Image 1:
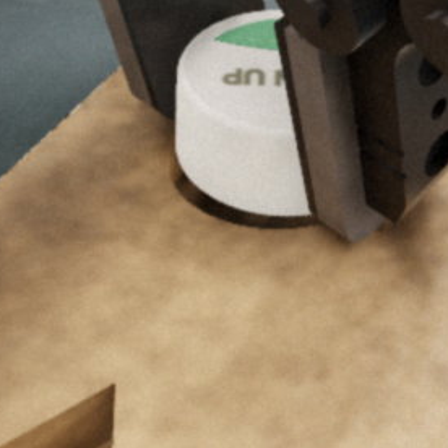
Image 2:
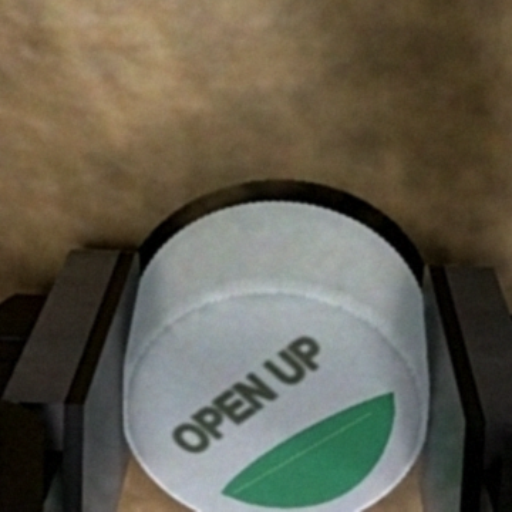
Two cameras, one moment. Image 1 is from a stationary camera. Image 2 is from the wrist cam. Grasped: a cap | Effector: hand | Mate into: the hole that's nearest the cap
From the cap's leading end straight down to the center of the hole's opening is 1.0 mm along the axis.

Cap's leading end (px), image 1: [285, 143]
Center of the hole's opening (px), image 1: [284, 151]
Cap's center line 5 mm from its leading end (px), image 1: [287, 116]
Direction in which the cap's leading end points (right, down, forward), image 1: [-0.12, 0.83, 0.54]
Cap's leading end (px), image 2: [279, 325]
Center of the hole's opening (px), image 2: [276, 315]
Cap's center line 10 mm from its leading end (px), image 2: [275, 388]
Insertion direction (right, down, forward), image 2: [-0.03, -0.39, 0.92]
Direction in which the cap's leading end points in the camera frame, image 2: [0.04, -0.40, 0.92]
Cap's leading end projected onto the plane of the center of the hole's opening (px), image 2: [279, 319]
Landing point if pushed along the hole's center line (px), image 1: [285, 148]
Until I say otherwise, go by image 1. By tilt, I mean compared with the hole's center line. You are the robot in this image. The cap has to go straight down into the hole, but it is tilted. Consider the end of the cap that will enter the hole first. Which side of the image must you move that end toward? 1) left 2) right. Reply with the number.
2
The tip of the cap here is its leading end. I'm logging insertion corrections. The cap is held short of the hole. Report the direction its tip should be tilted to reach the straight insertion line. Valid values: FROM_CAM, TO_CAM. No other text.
TO_CAM
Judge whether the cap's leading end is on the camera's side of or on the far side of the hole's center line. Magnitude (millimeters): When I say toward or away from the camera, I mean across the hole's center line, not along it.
0.6 mm to the far side
